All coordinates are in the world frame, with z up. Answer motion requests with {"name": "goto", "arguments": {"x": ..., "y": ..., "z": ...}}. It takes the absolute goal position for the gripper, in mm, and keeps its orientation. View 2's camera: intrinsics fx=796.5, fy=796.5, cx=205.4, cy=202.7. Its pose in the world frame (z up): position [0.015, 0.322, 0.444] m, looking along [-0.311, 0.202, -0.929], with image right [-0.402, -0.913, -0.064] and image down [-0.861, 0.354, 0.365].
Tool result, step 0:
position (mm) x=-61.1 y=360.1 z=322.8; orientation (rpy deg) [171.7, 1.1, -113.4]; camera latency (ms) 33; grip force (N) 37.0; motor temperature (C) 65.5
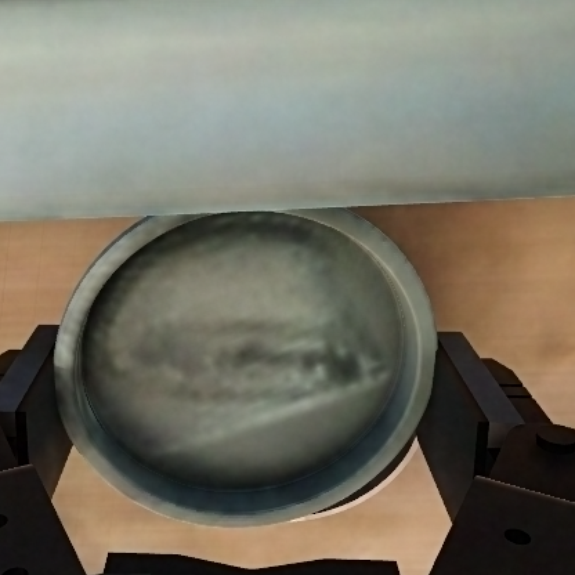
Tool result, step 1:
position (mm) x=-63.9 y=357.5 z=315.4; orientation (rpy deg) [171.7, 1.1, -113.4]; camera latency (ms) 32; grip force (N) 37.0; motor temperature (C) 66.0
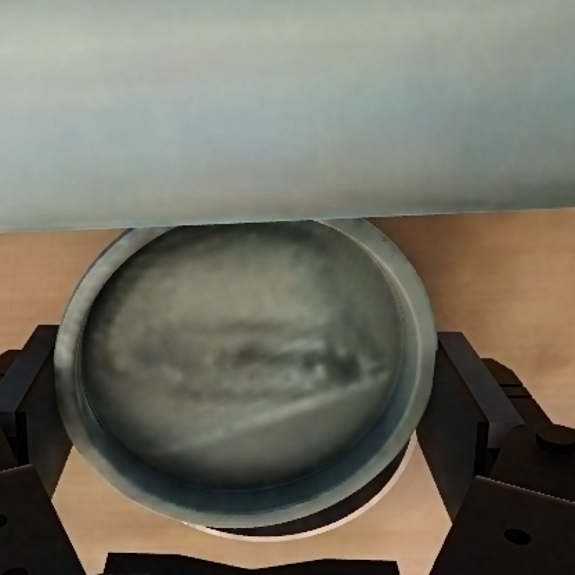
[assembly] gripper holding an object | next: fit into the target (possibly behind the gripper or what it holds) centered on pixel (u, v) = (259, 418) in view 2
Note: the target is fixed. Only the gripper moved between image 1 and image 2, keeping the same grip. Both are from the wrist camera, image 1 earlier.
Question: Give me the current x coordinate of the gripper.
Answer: -63.9

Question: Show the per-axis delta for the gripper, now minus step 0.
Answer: x=-2.8 y=-2.6 z=-7.4

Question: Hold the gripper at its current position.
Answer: {"name": "goto", "arguments": {"x": -63.9, "y": 357.5, "z": 315.4}}

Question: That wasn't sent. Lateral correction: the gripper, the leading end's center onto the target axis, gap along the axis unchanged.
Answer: {"name": "goto", "arguments": {"x": -83.3, "y": 362.3, "z": 315.4}}
